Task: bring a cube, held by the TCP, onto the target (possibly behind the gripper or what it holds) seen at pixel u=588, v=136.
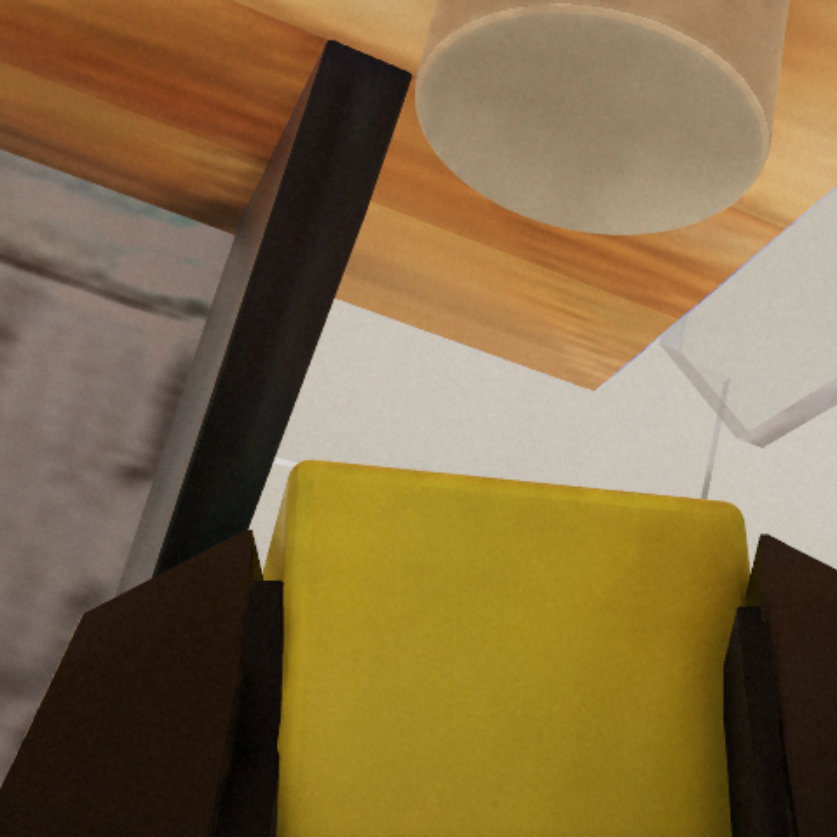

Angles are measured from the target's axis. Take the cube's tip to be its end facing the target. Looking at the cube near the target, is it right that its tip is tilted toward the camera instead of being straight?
No
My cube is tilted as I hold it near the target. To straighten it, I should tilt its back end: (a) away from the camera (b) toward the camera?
a
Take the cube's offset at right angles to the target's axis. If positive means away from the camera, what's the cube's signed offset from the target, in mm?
+2.0 mm
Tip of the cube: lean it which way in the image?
Right
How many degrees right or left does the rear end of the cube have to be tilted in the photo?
11° left.
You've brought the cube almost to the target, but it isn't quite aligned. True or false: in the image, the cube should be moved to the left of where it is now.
False
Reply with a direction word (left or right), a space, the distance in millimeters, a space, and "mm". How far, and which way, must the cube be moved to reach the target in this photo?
right 1.9 mm
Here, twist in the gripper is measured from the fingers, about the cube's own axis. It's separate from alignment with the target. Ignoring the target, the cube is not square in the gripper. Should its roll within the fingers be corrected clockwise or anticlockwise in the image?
Anticlockwise
